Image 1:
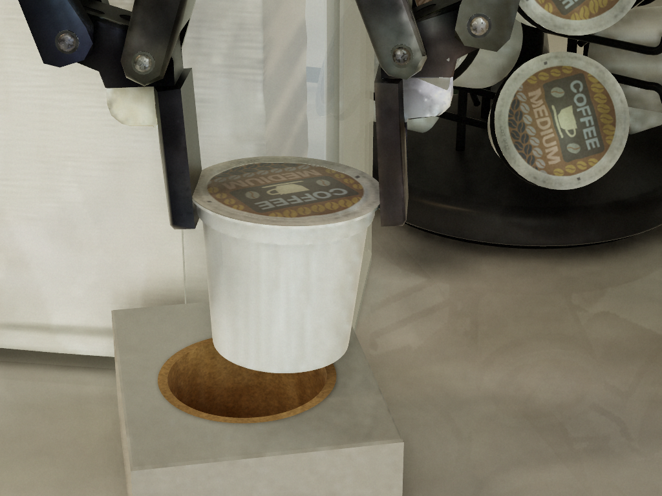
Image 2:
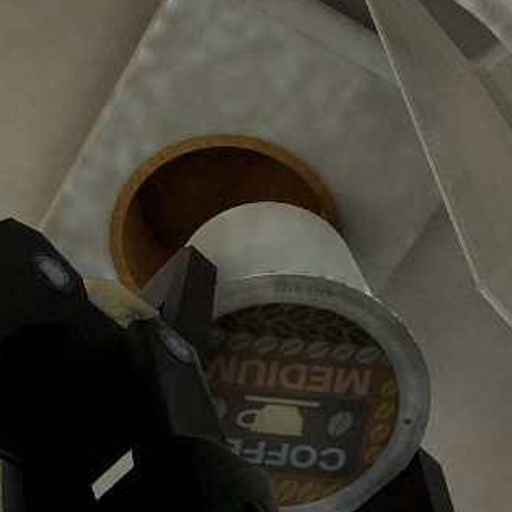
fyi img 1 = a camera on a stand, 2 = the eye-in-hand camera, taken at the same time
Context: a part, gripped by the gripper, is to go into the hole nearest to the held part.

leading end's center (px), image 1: [280, 343]
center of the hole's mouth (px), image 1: [247, 375]
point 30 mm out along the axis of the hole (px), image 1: [244, 276]
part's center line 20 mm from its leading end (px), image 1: [283, 275]
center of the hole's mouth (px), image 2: [226, 242]
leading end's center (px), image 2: [265, 282]
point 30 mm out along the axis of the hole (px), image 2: [220, 314]
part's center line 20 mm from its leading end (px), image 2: [270, 332]
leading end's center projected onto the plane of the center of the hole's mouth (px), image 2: [265, 262]
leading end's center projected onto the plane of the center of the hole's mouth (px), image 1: [281, 372]
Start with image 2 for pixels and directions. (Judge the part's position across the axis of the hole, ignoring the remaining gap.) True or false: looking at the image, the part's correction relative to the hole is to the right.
False
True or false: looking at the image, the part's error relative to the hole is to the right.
True
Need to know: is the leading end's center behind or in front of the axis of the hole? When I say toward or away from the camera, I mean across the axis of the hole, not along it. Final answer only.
behind
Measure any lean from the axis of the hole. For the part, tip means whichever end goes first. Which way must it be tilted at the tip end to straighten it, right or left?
right
